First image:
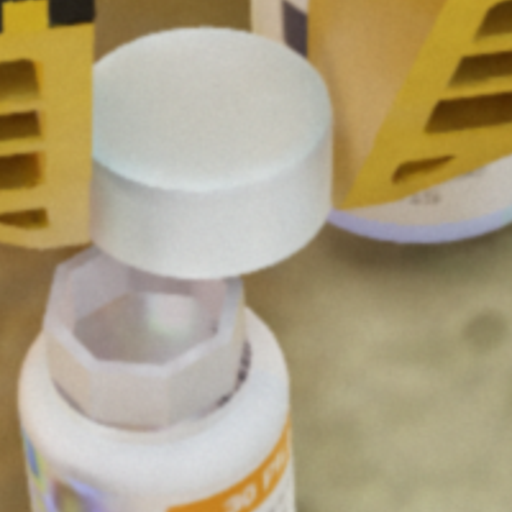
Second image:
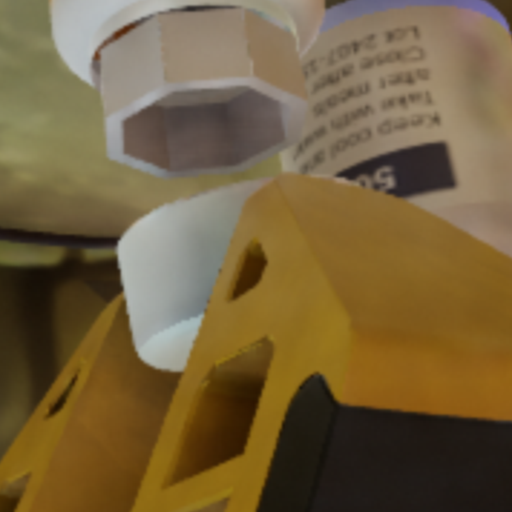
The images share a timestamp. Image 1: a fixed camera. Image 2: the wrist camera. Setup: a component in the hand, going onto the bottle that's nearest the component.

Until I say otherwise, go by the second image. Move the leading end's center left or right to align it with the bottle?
Left
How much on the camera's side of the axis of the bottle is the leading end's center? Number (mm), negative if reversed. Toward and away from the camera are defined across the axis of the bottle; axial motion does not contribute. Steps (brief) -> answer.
The second image: leading end at (243, 224), bottle at (204, 131)
The first image: leading end at (202, 197), bottle at (144, 303)
Let g be the gap along the axis, d the offset away from the second image's camera, and s the offset to the right in the second image
s ≈ 2.4 mm
In the second image it looks 9.1 mm out along the axis: 0.88 g + 0.48 d - 0.01 s = 9.1
In the first image it looks 6.2 mm across the axis (right is positive): 0.79 d - 0.61 s = 6.2
Solving: g = 5.1 mm, d = 9.7 mm
Answer: -9.7
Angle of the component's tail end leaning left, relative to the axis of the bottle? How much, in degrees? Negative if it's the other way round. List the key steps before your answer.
Leading end at (243, 224)
10 mm back along its center line: (266, 324)
If it were straight, that would be at (258, 322)
The difference has a component of 7.8 px right
At about 11.15 px/mm, that's 7.8 / 11.15 = 0.7 mm
Its tail end leans asin(0.7 / 10) = 4° that way, so its leading end points left
Answer: -4
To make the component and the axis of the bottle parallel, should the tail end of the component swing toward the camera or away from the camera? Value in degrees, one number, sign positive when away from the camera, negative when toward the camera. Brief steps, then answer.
Leading end at (243, 224)
10 mm back along its center line: (266, 324)
If it were straight, that would be at (258, 322)
The difference has a component of 4.0 px away from the camera
At about 3.73 px/mm, that's 4.0 / 3.73 = 1.1 mm
Its tail end leans asin(1.1 / 10) = 6° that way, so its leading end points toward the camera
Answer: -6
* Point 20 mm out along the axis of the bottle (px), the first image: (131, 153)
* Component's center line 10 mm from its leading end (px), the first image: (200, 112)
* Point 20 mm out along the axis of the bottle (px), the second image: (233, 341)
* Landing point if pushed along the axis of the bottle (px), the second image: (236, 176)
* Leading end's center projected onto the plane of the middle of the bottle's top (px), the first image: (205, 234)
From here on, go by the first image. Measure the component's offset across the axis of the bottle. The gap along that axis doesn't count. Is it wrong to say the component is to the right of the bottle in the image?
No
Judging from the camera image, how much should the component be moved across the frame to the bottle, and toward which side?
6.1 mm toward the left
